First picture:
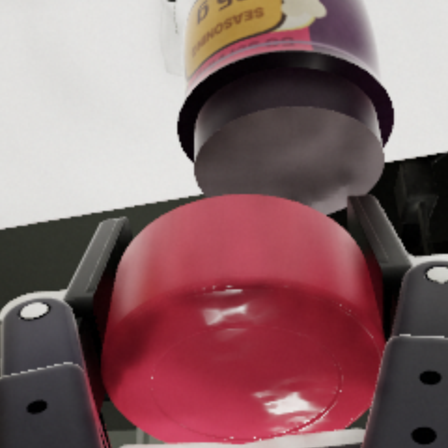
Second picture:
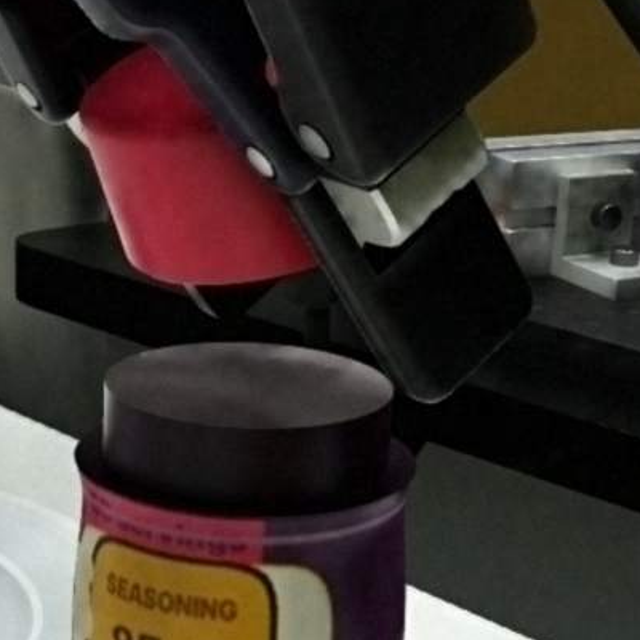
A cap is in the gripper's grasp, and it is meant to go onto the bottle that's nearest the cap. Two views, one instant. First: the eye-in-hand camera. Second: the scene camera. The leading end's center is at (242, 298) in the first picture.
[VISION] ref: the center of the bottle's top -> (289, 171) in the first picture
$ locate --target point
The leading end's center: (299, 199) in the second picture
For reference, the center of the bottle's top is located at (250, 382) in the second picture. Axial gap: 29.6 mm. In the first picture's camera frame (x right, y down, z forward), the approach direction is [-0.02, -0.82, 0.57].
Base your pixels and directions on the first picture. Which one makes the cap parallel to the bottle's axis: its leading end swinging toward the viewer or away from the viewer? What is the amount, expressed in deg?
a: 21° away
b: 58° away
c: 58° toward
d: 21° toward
d

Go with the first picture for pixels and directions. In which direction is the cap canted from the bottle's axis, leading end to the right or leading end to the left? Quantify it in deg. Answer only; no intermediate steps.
1° left

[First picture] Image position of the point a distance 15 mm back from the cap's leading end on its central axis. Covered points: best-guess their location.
(244, 356)

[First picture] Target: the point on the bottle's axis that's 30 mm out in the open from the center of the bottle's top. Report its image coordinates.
(299, 296)

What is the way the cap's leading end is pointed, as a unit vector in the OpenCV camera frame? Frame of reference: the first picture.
[-0.02, -0.55, 0.83]

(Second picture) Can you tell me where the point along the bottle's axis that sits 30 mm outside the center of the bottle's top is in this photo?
(258, 180)

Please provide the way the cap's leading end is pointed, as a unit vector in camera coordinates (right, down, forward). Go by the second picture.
[0.25, 0.85, 0.46]

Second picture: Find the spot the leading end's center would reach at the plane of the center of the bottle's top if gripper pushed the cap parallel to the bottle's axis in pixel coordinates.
(289, 403)

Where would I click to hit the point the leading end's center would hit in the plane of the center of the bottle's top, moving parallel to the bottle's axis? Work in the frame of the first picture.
(239, 174)
